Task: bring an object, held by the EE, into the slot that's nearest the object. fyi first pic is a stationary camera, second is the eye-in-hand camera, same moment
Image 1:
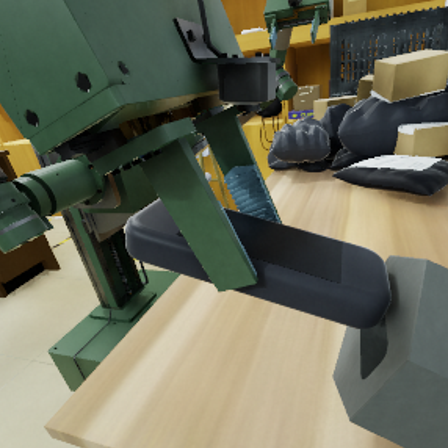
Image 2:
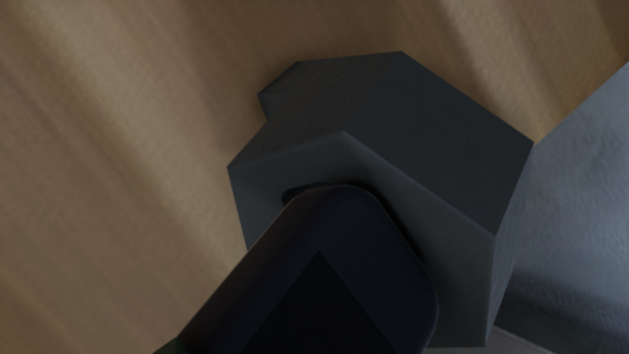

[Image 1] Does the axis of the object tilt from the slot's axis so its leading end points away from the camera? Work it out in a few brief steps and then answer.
If it were straight, the object would be seen about 70° from end-on
It's seen about 74° from end-on
Its back end leans 74 - 70 = 4° away from the camera, so its leading end points towards the camera
Answer: no

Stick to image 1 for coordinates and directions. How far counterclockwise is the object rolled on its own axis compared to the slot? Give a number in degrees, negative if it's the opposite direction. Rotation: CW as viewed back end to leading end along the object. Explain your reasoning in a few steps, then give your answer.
Across its leading end, its midline runs from (377, 302) to (390, 278)
Matched to the slot, that would run from (377, 302) to (390, 278)
So it's rolled about 0°
Answer: 0

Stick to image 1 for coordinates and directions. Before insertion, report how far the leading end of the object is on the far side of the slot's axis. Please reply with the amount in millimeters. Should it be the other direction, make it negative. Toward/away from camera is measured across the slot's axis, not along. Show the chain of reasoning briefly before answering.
Image 1: leading end at (383, 290), slot at (371, 326)
Image 2: leading end at (385, 237), slot at (353, 257)
Let g be the gap along the axis, d the offset away from image 1's camera, and s the offset downward in image 1
s ≈ -23.1 mm
In image 1 it looks 1.6 mm out along the axis: 0.94 g + 0.35 d + 0.02 s = 1.6
In image 2 it looks 5.4 mm across the axis (right is positive): -1.0 d - 0.05 s = 5.4
Solving: g = 3.8 mm, d = -4.2 mm
Answer: -4.2
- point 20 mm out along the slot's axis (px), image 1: (342, 313)
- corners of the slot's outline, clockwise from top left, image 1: (380, 280), (389, 353), (360, 384), (359, 308)
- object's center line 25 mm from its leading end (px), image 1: (343, 279)
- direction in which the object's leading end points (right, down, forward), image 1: [0.95, 0.28, -0.11]
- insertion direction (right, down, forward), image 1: [0.91, 0.41, -0.05]
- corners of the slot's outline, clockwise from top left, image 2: (273, 192), (334, 177), (432, 321), (369, 324)
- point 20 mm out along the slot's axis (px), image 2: (329, 299)
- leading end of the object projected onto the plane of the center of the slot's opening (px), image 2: (389, 230)
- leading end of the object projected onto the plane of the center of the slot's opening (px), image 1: (389, 293)

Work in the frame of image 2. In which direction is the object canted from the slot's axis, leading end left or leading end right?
right

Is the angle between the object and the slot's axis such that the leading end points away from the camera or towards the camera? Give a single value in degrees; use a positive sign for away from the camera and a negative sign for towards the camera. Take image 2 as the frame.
-8

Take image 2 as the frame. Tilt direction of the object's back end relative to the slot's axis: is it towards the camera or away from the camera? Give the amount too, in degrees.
8° away
